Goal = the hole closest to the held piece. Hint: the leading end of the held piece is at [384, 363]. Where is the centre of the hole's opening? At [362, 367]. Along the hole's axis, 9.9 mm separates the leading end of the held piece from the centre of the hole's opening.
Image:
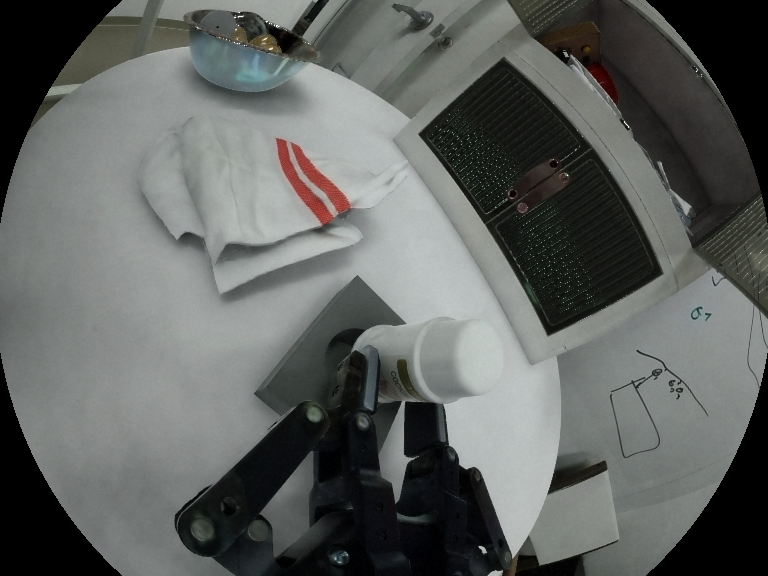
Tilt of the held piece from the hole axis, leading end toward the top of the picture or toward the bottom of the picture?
up
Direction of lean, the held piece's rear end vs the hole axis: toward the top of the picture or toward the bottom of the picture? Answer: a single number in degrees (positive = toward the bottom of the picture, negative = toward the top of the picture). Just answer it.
10
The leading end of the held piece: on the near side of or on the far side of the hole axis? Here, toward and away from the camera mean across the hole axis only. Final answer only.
far side
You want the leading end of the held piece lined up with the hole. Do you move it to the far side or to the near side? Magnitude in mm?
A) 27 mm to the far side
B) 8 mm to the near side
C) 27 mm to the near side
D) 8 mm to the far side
B
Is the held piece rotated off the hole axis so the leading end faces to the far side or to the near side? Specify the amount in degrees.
far side, 11°
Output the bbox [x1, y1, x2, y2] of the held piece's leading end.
[348, 325, 415, 402]
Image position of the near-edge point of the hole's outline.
[328, 380]
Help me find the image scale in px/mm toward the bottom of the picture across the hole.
1.7
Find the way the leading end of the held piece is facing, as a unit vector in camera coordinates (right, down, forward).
[-0.53, 0.27, 0.81]
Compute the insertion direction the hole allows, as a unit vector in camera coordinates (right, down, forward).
[-0.61, 0.45, 0.65]
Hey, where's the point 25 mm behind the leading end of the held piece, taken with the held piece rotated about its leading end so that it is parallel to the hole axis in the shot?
[415, 351]
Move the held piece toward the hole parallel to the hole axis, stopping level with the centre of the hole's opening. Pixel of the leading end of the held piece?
[374, 367]
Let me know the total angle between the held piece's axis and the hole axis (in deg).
15°
